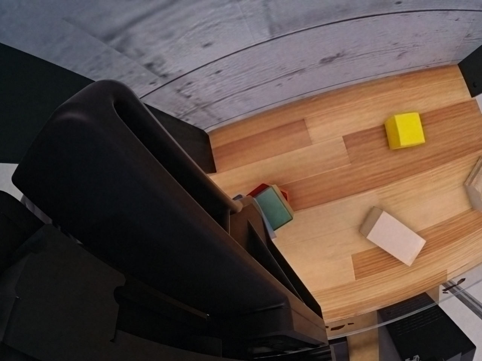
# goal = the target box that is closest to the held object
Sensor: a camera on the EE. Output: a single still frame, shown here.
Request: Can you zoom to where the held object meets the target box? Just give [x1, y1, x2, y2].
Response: [200, 140, 340, 280]
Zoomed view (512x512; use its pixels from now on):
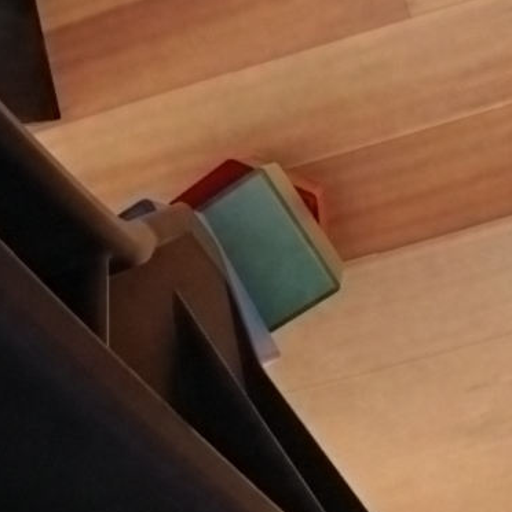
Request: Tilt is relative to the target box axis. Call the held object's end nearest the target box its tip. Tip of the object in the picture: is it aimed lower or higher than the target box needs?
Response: lower
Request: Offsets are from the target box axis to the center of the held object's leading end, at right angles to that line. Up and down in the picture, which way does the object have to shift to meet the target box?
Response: Up
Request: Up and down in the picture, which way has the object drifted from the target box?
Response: Down
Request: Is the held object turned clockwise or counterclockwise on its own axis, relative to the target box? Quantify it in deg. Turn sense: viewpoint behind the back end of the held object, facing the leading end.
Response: clockwise, 1°
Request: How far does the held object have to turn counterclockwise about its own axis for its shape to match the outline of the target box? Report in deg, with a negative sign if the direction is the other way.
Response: 1
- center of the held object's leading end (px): (177,321)
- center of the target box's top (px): (239,268)
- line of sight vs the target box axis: 12°
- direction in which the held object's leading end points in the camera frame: [0.37, 0.15, 0.92]
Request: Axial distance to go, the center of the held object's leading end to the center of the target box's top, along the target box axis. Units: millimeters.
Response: Can't tell exactly when looking along the axis: roughly 7 to 24 mm. A look from the side would help.
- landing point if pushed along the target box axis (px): (191,307)
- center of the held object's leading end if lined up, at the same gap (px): (228,278)
